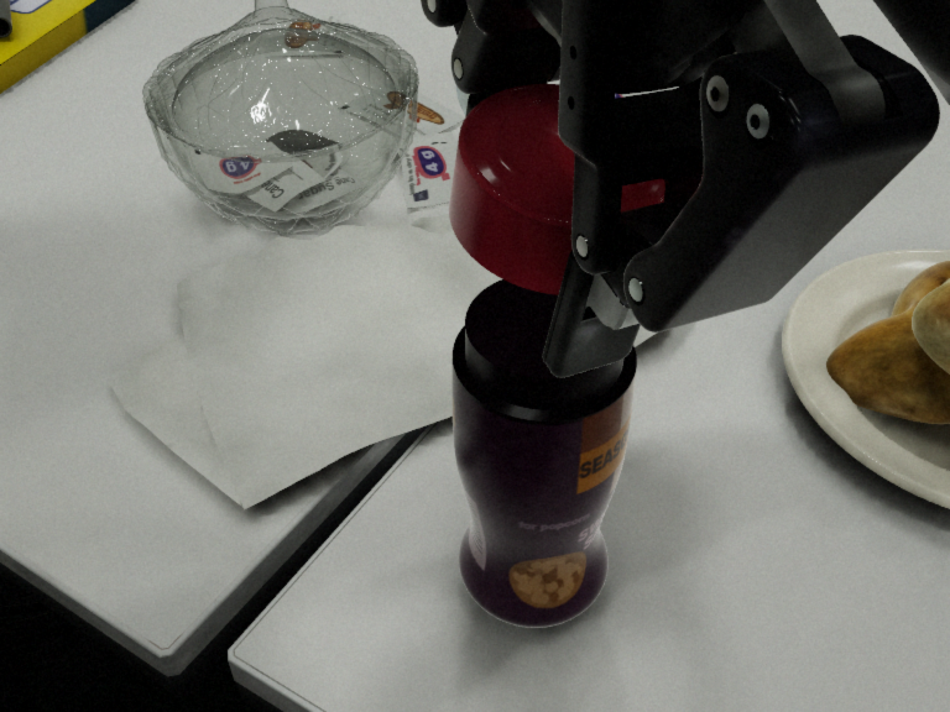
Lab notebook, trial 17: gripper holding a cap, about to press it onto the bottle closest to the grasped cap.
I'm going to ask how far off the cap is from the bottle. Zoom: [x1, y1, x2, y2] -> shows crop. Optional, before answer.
[350, 70, 730, 450]
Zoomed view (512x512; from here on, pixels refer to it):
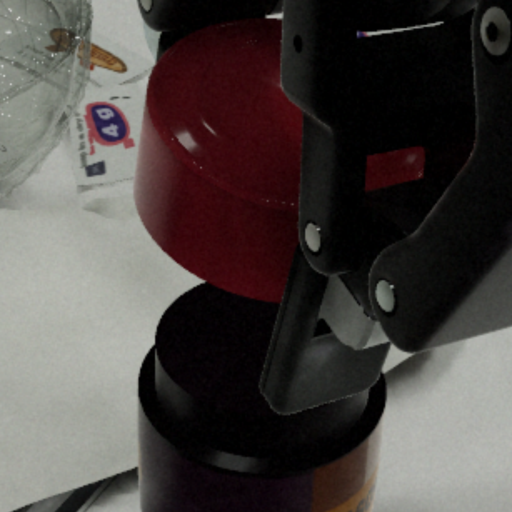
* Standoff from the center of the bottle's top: 32.1 mm
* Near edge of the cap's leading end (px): (265, 302)
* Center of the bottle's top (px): (264, 339)
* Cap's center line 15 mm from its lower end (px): (290, 136)
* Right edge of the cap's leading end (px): (411, 224)
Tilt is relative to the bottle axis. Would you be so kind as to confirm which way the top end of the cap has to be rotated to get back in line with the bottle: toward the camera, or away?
Away
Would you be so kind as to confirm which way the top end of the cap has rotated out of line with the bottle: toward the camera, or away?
Toward
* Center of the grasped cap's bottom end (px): (273, 202)
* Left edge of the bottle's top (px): (153, 334)
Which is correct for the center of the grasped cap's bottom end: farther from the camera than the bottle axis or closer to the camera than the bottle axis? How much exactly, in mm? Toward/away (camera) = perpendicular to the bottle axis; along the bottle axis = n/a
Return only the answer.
0.2 mm closer
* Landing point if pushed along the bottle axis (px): (265, 340)
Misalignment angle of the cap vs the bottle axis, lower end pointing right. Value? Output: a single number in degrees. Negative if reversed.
-9
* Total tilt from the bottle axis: 11°
